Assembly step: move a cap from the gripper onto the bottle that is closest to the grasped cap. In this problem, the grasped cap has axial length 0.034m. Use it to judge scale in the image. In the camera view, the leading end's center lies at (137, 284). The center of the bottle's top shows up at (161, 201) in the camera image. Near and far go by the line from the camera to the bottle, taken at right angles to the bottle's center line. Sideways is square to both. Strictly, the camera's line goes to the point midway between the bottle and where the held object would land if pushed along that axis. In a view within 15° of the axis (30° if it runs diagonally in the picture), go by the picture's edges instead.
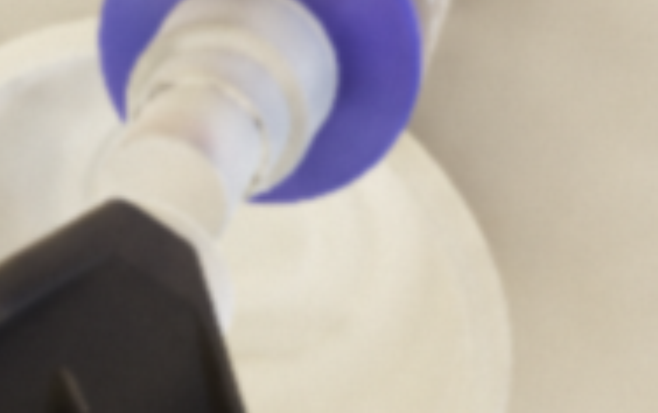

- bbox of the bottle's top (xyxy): [95, 138, 228, 262]
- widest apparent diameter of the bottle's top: 139 px
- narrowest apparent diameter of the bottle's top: 118 px
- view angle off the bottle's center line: 30.7 deg
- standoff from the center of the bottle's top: 22 mm
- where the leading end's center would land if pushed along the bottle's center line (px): (188, 201)
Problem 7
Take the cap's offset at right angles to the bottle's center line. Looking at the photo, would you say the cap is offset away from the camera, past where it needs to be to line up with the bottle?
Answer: No
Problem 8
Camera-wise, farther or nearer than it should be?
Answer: Nearer
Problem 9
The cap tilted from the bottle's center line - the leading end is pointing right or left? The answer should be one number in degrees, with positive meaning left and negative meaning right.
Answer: 0.5
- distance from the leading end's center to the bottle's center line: 3 mm
